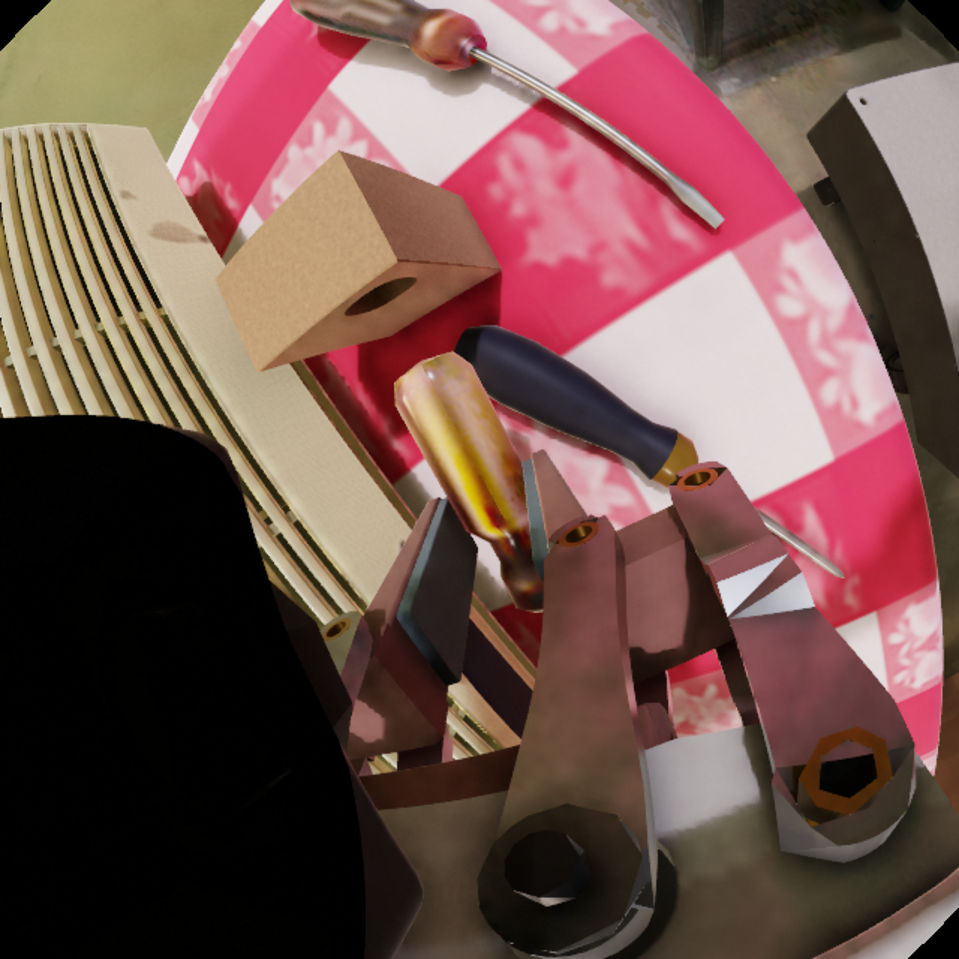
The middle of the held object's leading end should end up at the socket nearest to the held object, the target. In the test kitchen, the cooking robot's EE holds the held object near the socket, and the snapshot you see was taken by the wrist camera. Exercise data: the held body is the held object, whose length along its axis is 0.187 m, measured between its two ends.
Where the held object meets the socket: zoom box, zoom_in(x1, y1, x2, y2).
zoom_in(210, 90, 690, 570)
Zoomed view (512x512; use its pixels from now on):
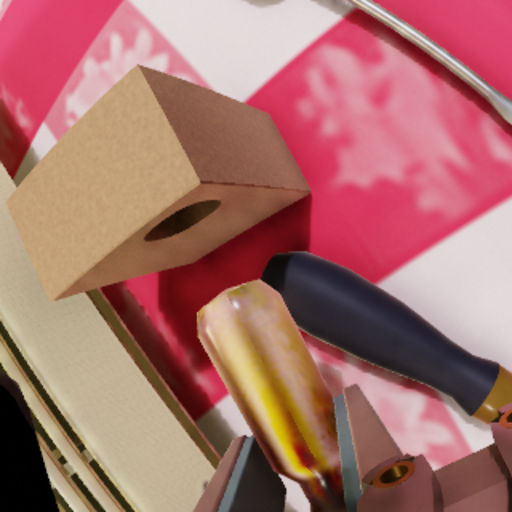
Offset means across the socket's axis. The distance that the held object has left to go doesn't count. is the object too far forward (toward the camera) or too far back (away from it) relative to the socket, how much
too far forward, 12.8 mm
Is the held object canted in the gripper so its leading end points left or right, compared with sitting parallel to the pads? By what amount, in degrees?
left, 1°
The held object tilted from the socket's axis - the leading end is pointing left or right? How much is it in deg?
left, 1°
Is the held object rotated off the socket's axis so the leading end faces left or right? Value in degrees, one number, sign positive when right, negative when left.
-1
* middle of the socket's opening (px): (182, 220)
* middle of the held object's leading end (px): (225, 289)
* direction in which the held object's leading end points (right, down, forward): [-0.47, -0.86, -0.20]
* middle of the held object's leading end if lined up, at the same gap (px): (221, 295)
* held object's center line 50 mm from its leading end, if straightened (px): (308, 451)
